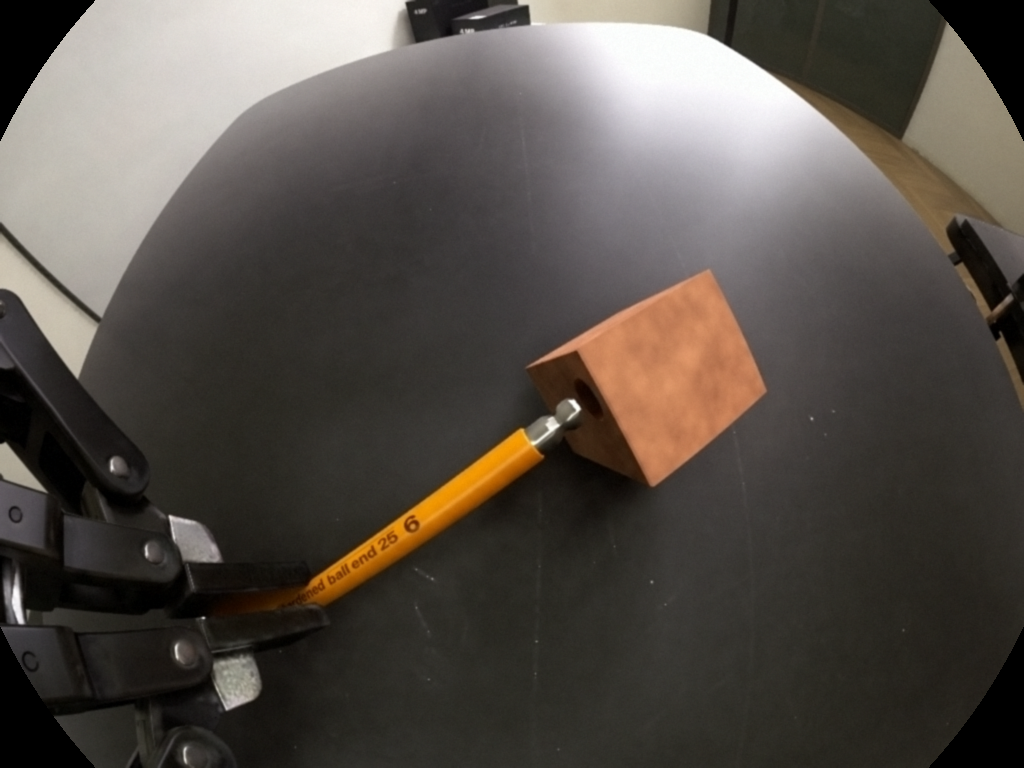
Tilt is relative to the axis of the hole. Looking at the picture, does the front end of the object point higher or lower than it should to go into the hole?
higher
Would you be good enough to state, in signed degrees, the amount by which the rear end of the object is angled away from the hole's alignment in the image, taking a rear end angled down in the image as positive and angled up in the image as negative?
+5°
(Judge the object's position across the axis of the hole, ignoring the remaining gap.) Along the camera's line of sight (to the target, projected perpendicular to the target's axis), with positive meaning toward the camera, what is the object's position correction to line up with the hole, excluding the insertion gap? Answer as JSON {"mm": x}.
{"mm": -4}
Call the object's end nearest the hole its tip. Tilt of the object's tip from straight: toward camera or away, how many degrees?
Toward, 14°
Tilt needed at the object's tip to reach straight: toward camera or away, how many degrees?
Away, 14°
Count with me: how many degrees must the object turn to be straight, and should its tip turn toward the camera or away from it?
14 degrees, away from the camera.
